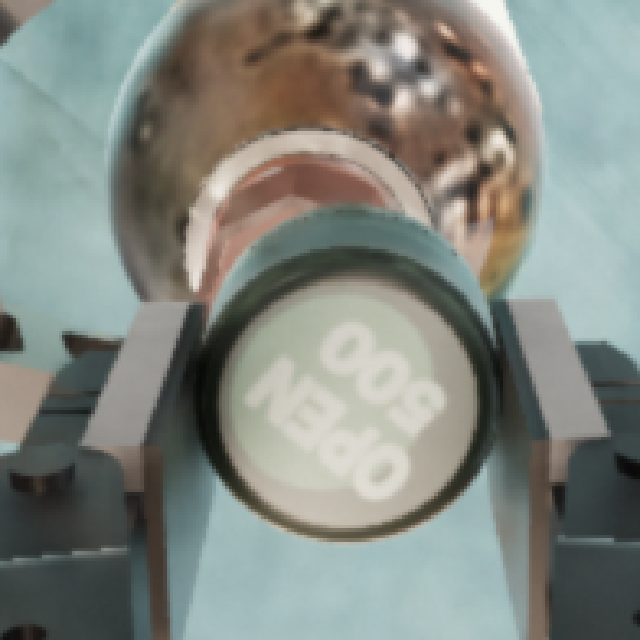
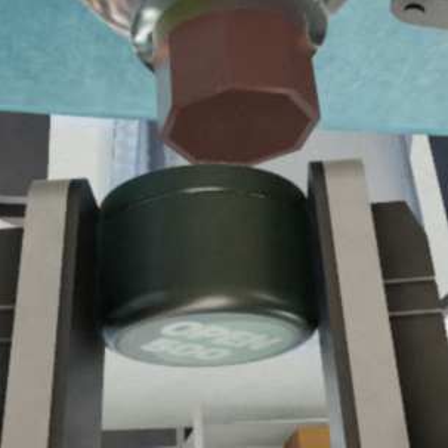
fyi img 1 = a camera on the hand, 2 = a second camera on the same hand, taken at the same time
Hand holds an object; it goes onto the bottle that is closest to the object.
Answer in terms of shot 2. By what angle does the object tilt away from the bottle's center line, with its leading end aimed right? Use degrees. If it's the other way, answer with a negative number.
1.4
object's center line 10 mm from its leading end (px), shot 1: (350,372)
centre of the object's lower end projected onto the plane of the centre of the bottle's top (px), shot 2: (198,132)
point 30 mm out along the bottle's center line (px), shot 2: (257,322)
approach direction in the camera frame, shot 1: [-0.03, -0.24, 0.97]
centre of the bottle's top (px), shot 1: (301,299)
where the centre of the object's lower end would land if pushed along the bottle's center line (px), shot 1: (354,298)
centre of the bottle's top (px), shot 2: (238,128)
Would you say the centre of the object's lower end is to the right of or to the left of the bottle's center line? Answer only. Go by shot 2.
left
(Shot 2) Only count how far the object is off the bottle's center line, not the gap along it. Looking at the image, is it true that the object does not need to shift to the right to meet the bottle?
No
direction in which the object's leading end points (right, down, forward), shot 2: [-0.05, -0.85, 0.52]
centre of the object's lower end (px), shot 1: (351,339)
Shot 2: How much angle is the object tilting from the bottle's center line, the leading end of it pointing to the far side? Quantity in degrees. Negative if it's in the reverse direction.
-2.1
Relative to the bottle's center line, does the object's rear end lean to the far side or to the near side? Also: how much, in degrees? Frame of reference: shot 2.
far side, 2.1°
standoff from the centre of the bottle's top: 13.0 mm
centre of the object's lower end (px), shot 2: (203,210)
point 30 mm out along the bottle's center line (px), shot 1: (281,404)
